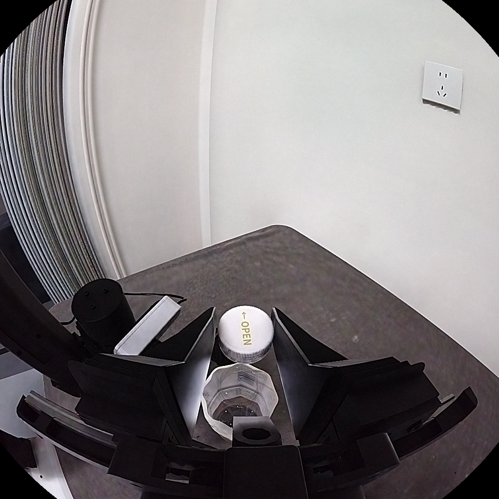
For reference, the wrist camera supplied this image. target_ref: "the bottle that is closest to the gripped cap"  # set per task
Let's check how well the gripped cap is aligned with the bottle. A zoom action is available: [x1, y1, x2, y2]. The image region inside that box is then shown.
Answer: [190, 310, 300, 420]
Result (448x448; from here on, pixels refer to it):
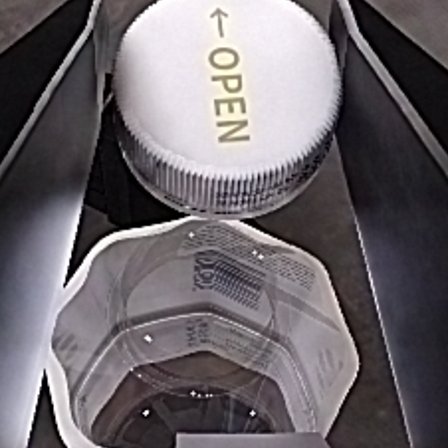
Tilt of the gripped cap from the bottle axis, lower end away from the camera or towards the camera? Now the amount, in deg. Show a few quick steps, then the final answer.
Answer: Lower end at [223, 124]
10 mm back along its center line: [226, 91]
If it were straight, that would be at [225, 86]
The difference has a component of 4.8 px towards the camera
At about 6.21 px/mm, that's 4.8 / 6.21 = 0.8 mm
Its back end leans asin(0.8 / 10) = 5° that way, so its lower end points away from the camera
=> 5 degrees away
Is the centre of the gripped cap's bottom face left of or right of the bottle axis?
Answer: right
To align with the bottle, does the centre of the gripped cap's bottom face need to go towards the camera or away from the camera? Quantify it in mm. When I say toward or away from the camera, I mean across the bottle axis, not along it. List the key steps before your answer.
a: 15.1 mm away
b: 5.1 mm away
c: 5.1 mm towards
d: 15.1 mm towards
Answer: Lower end at [223, 124], bottle at [199, 286]
Gap along the axis ≈ 26.7 mm
Pushed straight on, it lands at [219, 203]
Its miss has a component of 83.1 px away from the camera
Scale that way ≈ 5.49 px/mm
Offset = 83.1 / 5.49 = 15.1 mm
=> d
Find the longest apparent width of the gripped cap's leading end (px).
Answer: 212
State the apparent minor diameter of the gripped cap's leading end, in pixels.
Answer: 184
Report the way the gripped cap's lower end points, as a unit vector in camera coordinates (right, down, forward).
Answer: [-0.06, 0.77, 0.64]
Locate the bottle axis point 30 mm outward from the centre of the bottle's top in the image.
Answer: [200, 208]
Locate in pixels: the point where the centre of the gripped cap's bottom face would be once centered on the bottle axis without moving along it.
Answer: [200, 218]
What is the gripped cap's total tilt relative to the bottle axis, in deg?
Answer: 5
